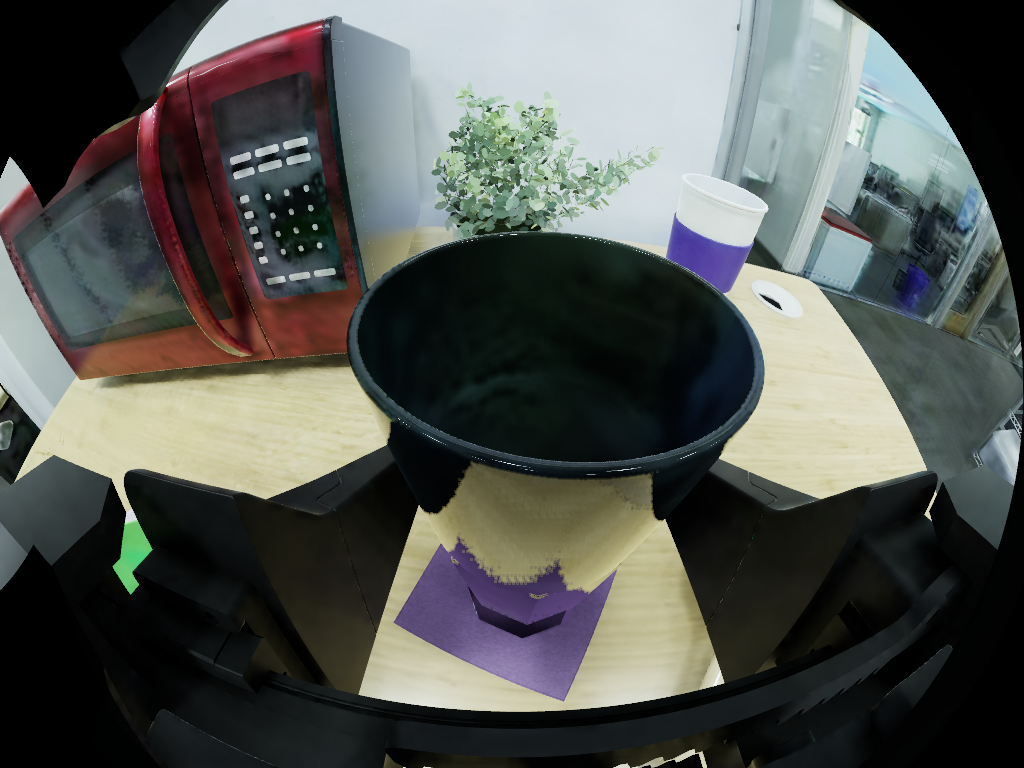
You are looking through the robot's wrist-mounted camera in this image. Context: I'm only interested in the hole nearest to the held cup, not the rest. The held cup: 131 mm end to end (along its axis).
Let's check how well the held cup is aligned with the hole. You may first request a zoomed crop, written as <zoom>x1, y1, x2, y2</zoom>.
<zoom>300, 168, 900, 768</zoom>
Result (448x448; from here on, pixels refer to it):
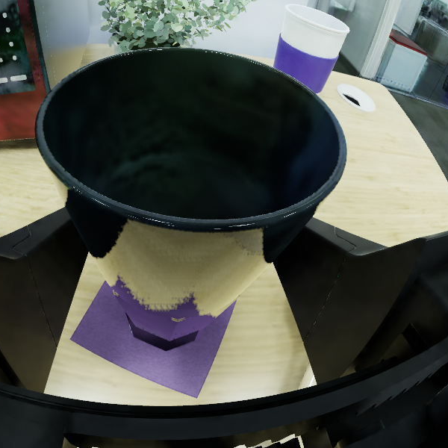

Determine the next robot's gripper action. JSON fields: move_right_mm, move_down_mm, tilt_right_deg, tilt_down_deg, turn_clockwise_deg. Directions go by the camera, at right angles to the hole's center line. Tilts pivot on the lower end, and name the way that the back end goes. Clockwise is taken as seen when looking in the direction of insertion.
{"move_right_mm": -0.2, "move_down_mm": 0.0, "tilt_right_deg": 1, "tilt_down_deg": 6, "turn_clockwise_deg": 0}
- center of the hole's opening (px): [167, 308]
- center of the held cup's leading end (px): [170, 298]
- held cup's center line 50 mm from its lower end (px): [176, 260]

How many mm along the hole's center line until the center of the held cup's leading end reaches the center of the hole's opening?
Unclear when looking along the axis: probably 12 to 33 mm. A side view would settle it.
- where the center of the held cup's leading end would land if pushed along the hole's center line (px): [167, 308]
